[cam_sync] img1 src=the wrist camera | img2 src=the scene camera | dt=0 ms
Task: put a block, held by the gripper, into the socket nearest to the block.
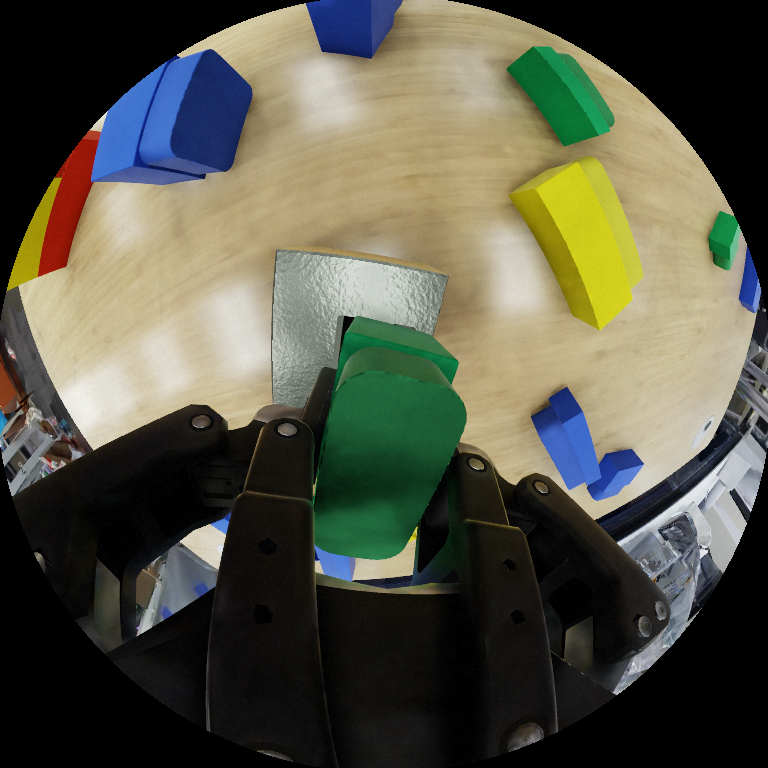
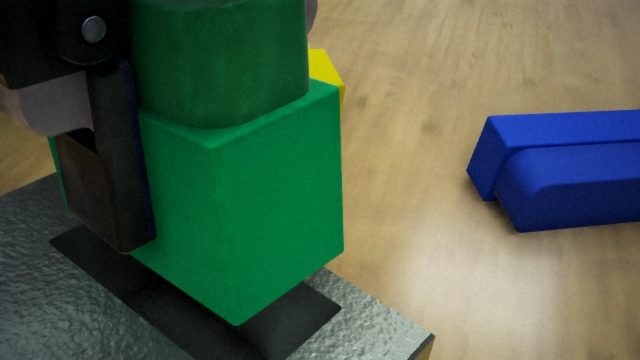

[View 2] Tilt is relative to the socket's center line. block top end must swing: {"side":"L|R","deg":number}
{"side":"R","deg":7}
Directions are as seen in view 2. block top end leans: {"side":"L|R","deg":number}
{"side":"L","deg":7}
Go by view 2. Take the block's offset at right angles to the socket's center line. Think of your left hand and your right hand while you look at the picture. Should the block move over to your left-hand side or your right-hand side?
It should move over to the left-hand side.
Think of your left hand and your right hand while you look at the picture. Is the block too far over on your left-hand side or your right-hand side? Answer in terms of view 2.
It's too far over on the right-hand side.
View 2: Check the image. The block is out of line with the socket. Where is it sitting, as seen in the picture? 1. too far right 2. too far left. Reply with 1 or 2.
1
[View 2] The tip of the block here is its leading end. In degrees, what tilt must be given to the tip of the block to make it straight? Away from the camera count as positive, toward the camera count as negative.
+6°
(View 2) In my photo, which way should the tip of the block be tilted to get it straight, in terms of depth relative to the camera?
Away from the camera
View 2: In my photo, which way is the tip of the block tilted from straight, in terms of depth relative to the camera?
Toward the camera
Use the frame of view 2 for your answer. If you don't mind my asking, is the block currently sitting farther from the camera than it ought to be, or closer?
farther
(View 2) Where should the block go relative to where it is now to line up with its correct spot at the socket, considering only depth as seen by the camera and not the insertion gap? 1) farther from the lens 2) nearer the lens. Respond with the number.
2
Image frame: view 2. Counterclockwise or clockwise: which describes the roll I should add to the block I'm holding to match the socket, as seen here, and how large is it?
Counterclockwise, 4°.
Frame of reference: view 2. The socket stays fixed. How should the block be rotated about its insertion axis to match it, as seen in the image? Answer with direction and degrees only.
counterclockwise 4 degrees
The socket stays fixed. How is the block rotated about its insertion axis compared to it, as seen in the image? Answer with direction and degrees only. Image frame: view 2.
clockwise 4 degrees
